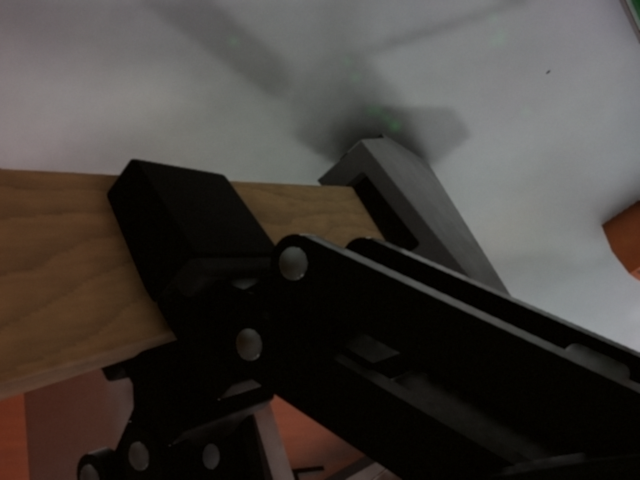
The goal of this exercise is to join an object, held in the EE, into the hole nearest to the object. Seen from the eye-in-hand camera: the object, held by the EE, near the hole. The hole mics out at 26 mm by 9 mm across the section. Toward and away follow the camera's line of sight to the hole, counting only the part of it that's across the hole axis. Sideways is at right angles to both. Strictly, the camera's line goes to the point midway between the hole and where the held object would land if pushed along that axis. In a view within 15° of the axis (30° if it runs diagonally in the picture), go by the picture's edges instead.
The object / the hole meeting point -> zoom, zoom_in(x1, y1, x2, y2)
zoom_in(260, 100, 490, 330)
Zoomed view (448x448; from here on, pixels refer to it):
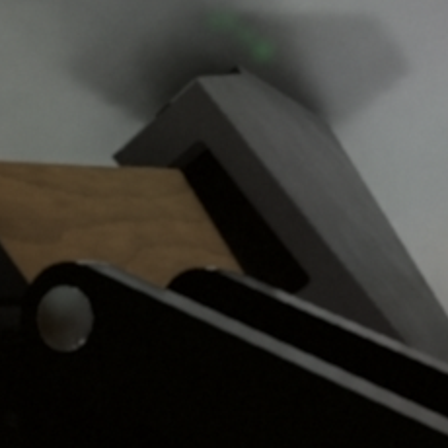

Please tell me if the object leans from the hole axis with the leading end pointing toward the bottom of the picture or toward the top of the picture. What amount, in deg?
down, 7 degrees

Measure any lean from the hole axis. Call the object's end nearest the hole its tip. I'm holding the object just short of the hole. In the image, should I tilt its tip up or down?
Up

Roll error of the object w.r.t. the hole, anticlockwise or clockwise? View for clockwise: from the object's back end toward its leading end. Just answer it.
clockwise

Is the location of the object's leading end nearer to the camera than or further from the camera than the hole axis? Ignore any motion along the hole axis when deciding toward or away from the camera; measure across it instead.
further

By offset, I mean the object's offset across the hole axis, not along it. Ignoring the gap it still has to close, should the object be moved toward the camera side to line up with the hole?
Yes
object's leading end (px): [204, 255]
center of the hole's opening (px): [232, 227]
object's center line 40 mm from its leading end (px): [53, 274]
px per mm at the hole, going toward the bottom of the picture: 7.0
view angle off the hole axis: 20 degrees
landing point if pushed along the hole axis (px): [233, 241]
